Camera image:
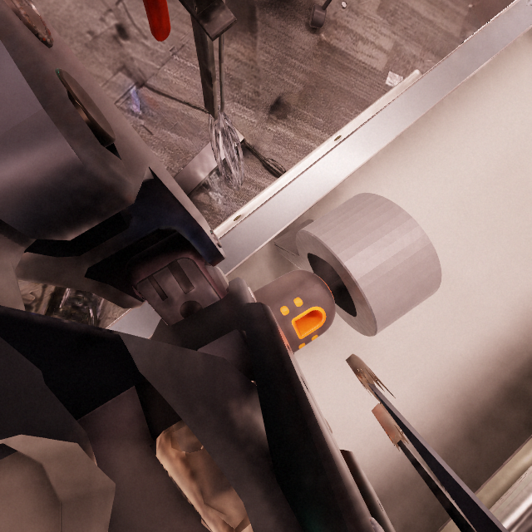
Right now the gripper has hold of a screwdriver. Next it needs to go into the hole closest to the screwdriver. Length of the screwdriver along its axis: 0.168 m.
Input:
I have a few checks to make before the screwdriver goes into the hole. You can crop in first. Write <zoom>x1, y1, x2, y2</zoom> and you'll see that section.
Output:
<zoom>260, 220, 380, 340</zoom>
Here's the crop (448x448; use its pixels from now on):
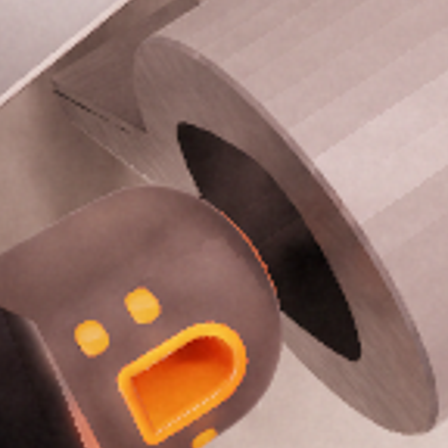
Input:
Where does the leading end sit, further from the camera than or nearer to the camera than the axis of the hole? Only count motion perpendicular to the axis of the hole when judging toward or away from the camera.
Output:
nearer
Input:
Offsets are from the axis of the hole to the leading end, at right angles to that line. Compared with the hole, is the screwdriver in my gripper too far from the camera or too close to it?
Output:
It's too close to the camera.
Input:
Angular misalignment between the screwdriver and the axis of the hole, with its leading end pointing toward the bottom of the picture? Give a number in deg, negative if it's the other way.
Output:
+1
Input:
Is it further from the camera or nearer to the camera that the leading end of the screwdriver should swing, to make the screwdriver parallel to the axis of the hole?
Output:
nearer
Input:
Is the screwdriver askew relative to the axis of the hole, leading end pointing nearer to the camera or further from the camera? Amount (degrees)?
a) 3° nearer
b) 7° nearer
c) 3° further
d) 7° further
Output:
d
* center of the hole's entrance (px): (262, 237)
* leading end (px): (246, 254)
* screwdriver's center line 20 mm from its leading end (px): (115, 338)
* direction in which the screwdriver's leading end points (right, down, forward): [0.85, -0.49, 0.21]
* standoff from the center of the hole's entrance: 3.8 mm
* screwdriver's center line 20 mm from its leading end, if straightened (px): (114, 342)
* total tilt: 7°
